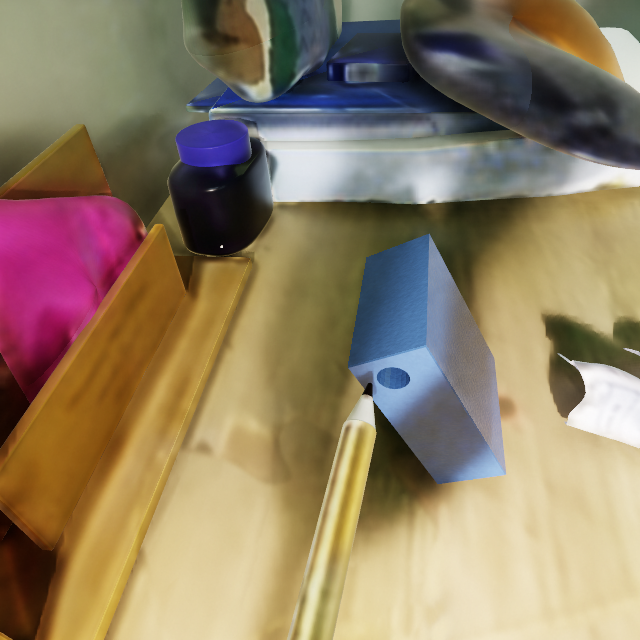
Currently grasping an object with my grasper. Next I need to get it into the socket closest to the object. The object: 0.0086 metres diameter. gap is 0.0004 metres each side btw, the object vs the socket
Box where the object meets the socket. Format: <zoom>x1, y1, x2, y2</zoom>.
<zoom>280, 310, 440, 470</zoom>
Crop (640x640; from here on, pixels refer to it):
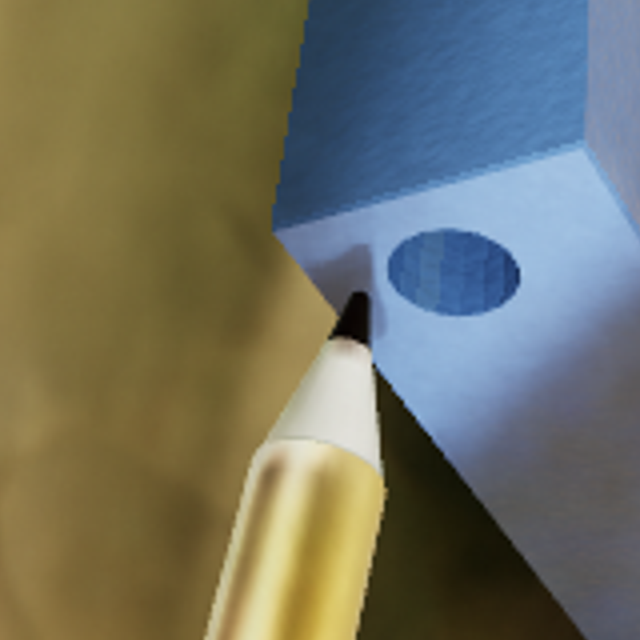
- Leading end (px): (361, 291)
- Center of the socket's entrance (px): (453, 273)
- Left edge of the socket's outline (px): (386, 265)
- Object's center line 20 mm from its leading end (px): (299, 555)
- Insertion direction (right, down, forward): [0.17, -0.68, 0.71]
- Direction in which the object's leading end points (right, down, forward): [0.25, -0.73, 0.64]
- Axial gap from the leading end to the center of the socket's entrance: 6.7 mm
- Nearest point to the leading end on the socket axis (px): (446, 348)
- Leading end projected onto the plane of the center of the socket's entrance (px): (371, 216)

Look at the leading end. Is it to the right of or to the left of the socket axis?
Left

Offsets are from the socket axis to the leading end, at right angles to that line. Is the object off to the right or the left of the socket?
It's off to the left.

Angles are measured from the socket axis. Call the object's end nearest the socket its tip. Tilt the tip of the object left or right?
Left

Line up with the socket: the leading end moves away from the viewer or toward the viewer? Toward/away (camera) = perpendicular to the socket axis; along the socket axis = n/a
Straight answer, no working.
Away

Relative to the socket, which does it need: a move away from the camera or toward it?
away

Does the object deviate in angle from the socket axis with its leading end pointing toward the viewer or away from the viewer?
Toward

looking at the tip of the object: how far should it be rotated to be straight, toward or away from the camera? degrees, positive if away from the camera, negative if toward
+5°
